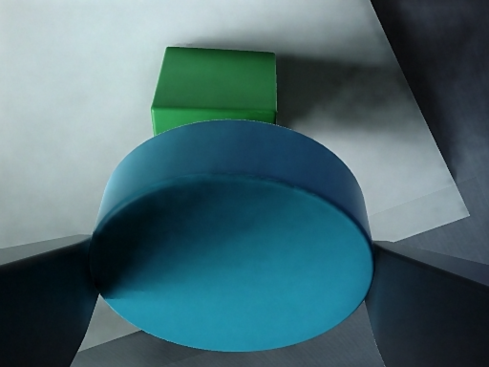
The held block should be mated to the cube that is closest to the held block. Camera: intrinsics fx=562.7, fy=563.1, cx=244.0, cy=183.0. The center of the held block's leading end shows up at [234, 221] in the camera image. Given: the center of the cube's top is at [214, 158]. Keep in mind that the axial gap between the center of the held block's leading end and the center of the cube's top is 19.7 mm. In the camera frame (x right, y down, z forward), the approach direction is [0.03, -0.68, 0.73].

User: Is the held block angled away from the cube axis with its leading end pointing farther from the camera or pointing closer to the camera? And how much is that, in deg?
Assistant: 0°
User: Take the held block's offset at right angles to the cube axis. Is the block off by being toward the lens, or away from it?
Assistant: Toward the lens, 1.1 mm.
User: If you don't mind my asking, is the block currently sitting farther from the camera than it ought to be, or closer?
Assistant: closer
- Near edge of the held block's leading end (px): [244, 117]
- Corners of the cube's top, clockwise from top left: [148, 107], [278, 111], [271, 203], [159, 199]
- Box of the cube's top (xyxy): [148, 107, 278, 203]
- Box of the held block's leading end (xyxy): [103, 117, 365, 296]
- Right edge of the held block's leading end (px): [361, 229]
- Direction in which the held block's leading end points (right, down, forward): [0.02, -0.69, 0.72]
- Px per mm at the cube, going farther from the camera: 3.4
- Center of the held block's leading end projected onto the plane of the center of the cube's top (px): [237, 156]
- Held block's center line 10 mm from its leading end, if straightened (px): [231, 260]
